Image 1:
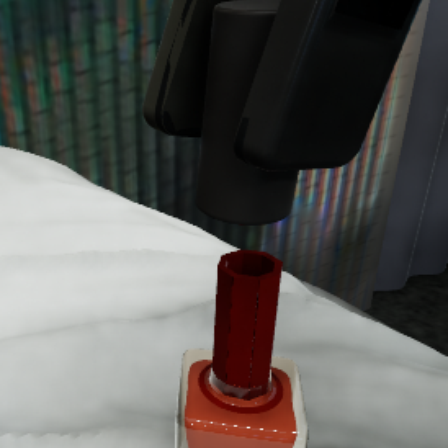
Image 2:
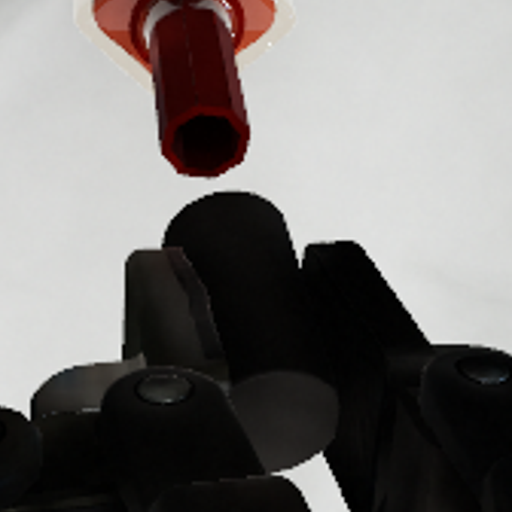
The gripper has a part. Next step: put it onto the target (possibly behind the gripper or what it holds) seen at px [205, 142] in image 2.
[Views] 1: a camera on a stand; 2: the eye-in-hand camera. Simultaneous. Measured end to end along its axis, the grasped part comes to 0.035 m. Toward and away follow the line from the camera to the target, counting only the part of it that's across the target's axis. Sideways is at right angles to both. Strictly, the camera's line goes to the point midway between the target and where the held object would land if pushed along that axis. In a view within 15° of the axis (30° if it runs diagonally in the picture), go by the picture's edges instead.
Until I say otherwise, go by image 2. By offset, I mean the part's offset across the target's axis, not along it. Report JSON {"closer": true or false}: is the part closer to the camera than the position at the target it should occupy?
{"closer": false}
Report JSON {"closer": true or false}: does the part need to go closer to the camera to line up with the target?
{"closer": true}
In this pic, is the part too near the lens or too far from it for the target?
Too far
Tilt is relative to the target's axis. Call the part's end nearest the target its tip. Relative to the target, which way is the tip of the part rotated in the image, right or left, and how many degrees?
Left, 3 degrees
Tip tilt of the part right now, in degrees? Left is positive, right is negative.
+3°
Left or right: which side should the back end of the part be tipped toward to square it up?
Left
